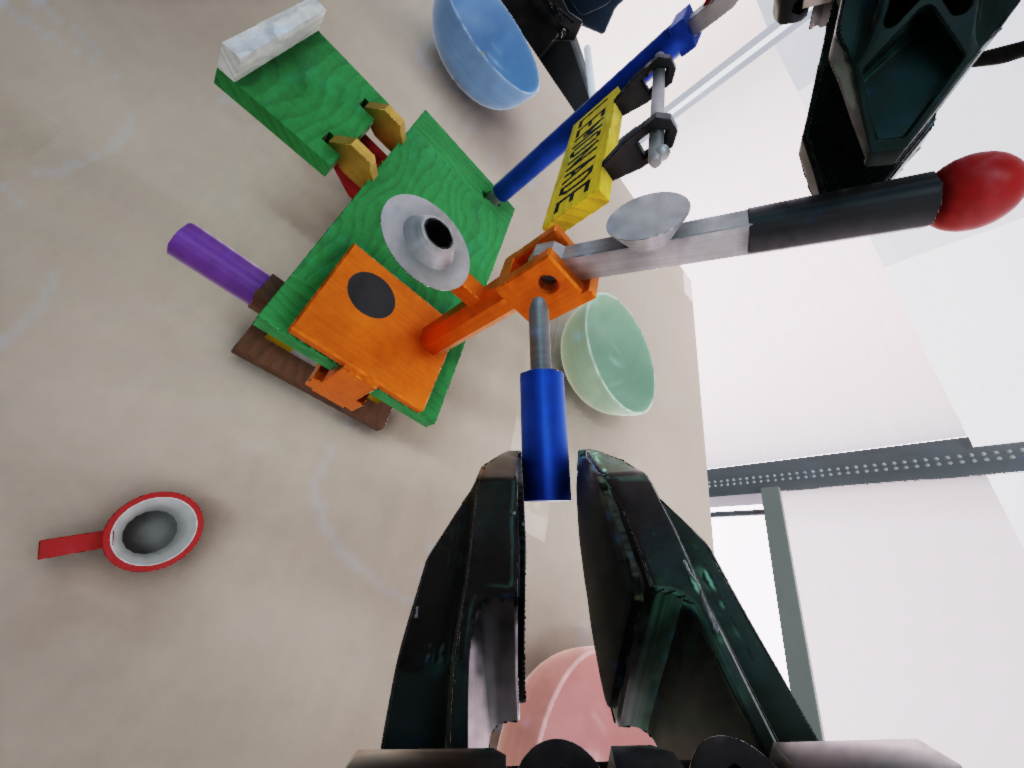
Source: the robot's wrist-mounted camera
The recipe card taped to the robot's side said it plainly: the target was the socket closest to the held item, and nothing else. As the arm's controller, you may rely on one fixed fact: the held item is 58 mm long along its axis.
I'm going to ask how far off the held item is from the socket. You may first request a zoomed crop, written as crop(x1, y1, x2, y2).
crop(390, 180, 620, 410)
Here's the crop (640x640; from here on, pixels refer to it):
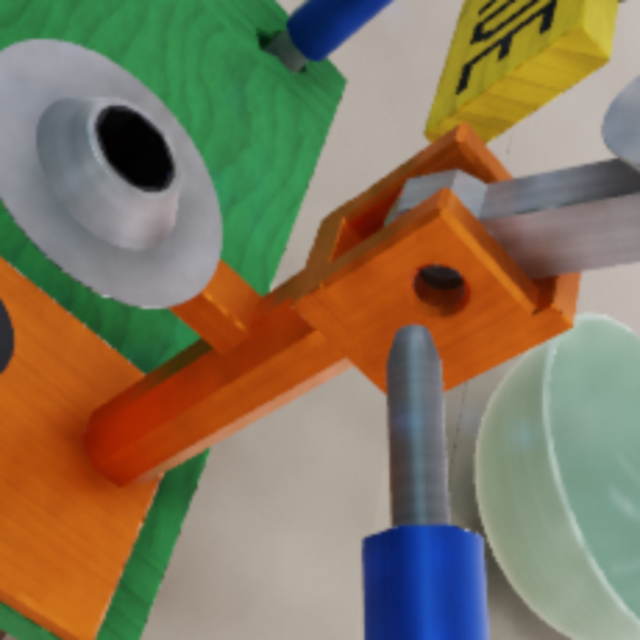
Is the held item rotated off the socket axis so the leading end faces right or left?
Left
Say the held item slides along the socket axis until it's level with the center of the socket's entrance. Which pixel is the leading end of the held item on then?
[438, 234]
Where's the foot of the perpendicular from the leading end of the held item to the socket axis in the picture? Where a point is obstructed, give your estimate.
[413, 385]
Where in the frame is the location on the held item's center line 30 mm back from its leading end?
[423, 597]
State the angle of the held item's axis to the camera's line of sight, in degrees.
59.9 deg
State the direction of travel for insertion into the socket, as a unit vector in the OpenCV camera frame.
[0.22, -0.81, 0.55]
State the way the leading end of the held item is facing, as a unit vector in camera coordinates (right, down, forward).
[-0.02, -0.95, 0.31]
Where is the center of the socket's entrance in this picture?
[438, 290]
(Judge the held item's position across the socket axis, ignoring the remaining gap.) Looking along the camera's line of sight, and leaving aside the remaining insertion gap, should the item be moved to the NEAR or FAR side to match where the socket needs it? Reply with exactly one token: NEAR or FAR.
FAR
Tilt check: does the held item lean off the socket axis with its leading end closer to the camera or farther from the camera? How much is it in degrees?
Closer, 14.9 deg
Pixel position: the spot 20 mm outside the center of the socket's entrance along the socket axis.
[407, 408]
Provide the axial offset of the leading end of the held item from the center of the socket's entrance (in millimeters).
16.5 mm
